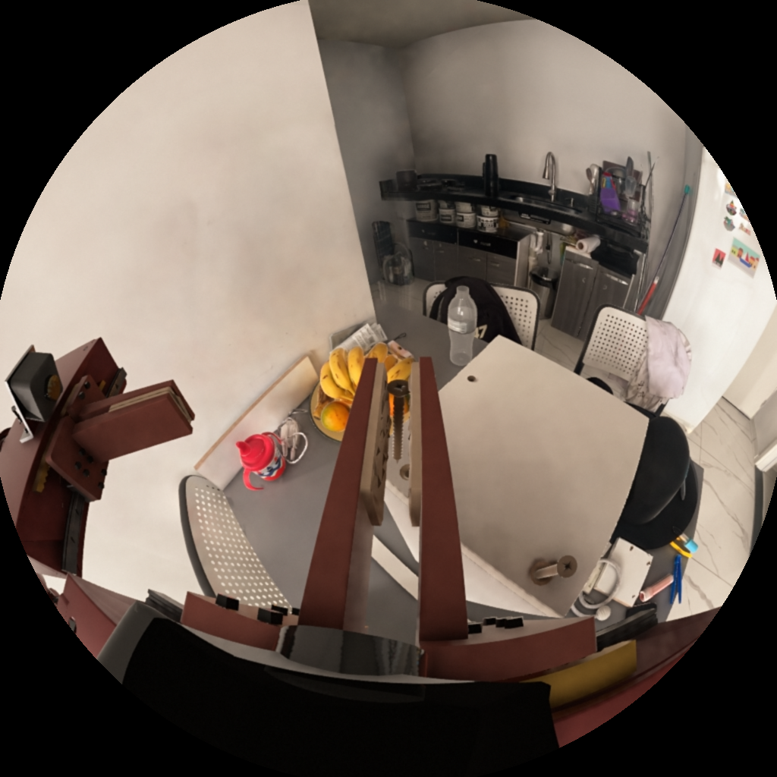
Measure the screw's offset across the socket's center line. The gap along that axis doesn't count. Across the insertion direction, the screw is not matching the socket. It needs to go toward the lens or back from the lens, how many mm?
Back from the lens, 1.7 mm.
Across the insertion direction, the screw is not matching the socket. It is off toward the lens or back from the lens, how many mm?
Toward the lens, 1.7 mm.
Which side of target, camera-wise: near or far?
Near.
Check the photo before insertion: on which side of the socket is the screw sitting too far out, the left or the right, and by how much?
The left, 3.6 mm
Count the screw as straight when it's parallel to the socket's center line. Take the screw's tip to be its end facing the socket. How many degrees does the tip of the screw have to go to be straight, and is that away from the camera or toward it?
8°, away from the camera
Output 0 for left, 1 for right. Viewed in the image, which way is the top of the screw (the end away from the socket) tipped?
1
